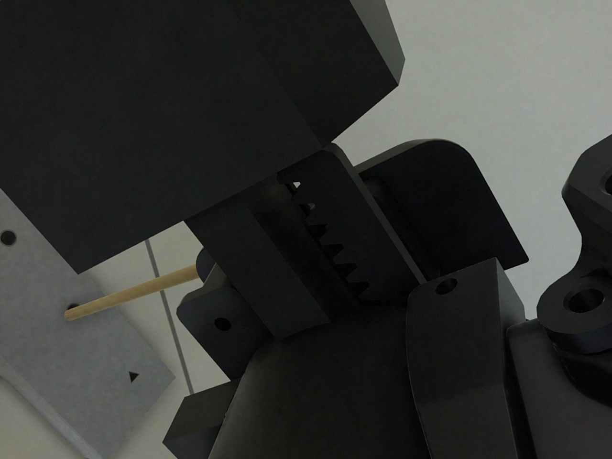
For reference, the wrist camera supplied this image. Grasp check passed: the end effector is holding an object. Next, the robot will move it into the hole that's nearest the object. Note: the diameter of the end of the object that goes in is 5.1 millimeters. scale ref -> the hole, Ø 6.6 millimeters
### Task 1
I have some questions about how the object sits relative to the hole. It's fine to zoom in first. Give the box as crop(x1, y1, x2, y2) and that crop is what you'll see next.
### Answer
crop(20, 260, 120, 360)
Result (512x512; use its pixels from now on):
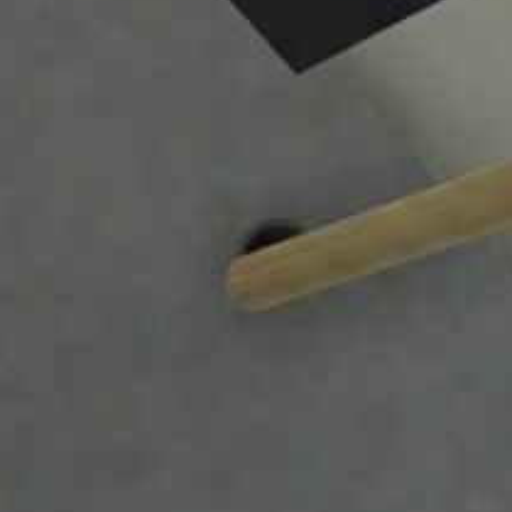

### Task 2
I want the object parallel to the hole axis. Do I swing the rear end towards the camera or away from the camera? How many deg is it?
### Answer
8° towards

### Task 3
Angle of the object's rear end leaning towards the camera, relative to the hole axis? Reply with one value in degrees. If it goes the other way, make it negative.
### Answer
-8

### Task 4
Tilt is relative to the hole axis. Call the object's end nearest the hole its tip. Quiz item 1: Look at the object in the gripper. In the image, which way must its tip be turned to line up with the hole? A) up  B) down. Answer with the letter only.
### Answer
A

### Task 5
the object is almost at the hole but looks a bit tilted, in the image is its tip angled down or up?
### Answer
its tip is angled down.

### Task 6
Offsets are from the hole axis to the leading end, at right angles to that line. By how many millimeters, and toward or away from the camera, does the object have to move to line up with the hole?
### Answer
7.1 mm away from the camera.

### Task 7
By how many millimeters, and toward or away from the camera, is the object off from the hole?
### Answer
7.1 mm toward the camera.

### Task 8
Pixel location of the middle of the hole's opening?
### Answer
(277, 260)

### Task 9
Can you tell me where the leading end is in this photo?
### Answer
(247, 284)

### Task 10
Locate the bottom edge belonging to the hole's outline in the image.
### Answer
(278, 296)

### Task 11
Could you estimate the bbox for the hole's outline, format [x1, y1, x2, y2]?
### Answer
[242, 225, 311, 295]

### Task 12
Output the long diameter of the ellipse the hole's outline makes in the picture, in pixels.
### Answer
72

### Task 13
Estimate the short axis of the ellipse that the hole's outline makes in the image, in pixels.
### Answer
68

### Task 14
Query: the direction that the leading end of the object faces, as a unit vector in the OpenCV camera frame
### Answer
[-0.77, 0.27, 0.58]

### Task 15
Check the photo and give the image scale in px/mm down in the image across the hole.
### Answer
10.7

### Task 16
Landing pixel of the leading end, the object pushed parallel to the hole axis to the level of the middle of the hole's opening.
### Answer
(202, 287)
